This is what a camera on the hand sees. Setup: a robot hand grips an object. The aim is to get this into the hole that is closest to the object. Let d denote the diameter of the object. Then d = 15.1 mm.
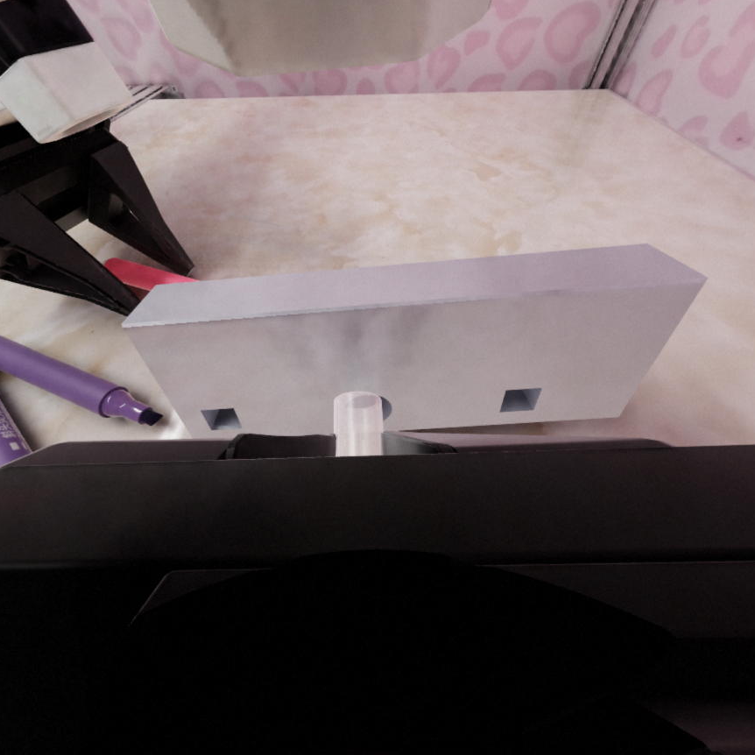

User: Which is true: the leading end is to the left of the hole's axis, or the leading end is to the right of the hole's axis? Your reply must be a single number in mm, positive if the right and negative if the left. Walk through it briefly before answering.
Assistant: Leading end at [357, 400], hole at [368, 410]
Gap along the axis ≈ 5.1 mm
Pushed straight in, it lands at [357, 388]
Its miss has a component of 9.7 px to the left
Scale that way ≈ 2.93 px/mm
Offset = 9.7 / 2.93 = 3.3 mm
Final answer: -3.3
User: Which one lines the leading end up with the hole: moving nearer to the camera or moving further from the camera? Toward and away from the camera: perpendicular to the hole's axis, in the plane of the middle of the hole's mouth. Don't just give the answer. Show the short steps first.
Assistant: Leading end at [357, 400], hole at [368, 410]
Gap along the axis ≈ 5.1 mm
Pushed straight in, it lands at [357, 388]
Its miss has a component of 22.3 px nearer to the camera
Scale that way ≈ 1.89 px/mm
Offset = 22.3 / 1.89 = 11.8 mm
Final answer: Further
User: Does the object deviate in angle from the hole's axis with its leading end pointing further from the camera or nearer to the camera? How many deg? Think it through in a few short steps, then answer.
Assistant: Leading end at [357, 400]
10 mm back along its center line: [358, 433]
If it were straight, that would be at [358, 428]
The difference has a component of 5.4 px further from the camera
At about 1.99 px/mm, that's 5.4 / 1.99 = 2.7 mm
Its back end leans asin(2.7 / 10) = 16° that way, so its leading end points nearer to the camera
Final answer: Nearer, 16°
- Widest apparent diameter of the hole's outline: 48 px
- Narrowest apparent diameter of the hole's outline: 30 px
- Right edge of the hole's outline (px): [392, 409]
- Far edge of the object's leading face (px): [358, 409]
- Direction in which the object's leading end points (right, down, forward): [-0.01, -0.78, 0.62]
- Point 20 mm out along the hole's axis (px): [372, 466]
